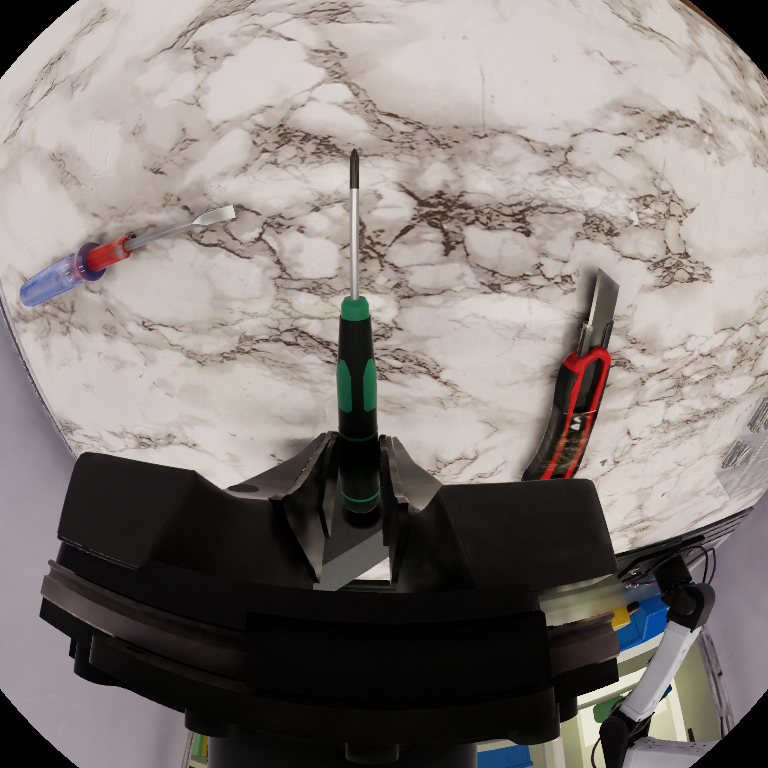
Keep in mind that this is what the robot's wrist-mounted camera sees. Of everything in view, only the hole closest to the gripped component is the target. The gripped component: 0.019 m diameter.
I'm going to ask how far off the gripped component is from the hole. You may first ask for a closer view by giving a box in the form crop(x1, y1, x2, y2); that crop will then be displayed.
crop(270, 400, 460, 590)
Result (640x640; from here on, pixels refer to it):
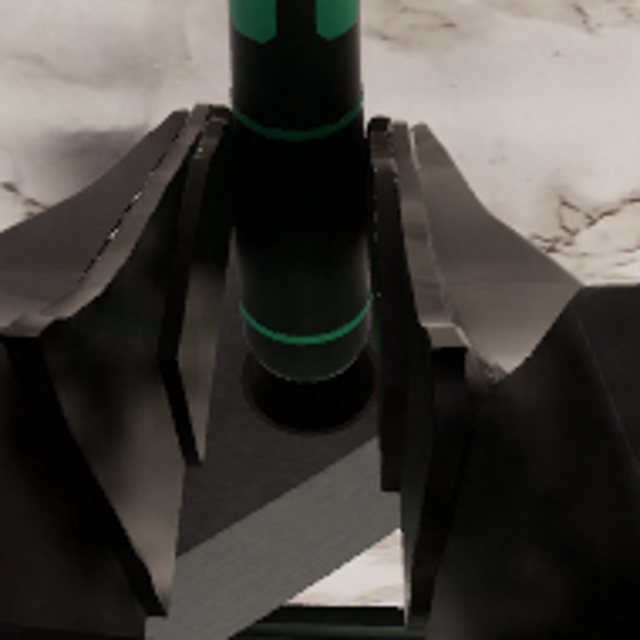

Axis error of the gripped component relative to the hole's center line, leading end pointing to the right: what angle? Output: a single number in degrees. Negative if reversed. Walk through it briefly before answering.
Leading end at (306, 342)
50 mm back along its center line: (296, 83)
If it were straight, that would be at (290, 97)
The difference has a component of 7.0 px to the right
At about 8.3 px/mm, that's 7.0 / 8.3 = 0.8 mm
Its rear end leans asin(0.8 / 50) = 1° that way, so its leading end points to the left
Answer: -1

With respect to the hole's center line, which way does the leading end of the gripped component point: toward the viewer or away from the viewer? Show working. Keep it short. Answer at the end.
Leading end at (306, 342)
50 mm back along its center line: (296, 83)
If it were straight, that would be at (290, 97)
The difference has a component of 14.1 px away from the viewer
At about 5.52 px/mm, that's 14.1 / 5.52 = 2.6 mm
Its rear end leans asin(2.6 / 50) = 3° that way, so its leading end points toward the viewer
Answer: Toward

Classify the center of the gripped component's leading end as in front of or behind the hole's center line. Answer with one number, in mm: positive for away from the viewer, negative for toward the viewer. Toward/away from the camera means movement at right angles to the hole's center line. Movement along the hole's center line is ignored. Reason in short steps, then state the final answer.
Leading end at (306, 342), hole at (311, 377)
Gap along the axis ≈ 12.1 mm
Pushed straight in, it lands at (310, 385)
Its miss has a component of 8.6 px toward the viewer
Scale that way ≈ 5.15 px/mm
Offset = 8.6 / 5.15 = 1.7 mm
Answer: -1.7

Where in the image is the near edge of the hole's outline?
(315, 430)

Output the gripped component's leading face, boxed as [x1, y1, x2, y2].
[250, 300, 363, 386]

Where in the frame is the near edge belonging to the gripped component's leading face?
(310, 386)

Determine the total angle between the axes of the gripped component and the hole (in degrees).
3°
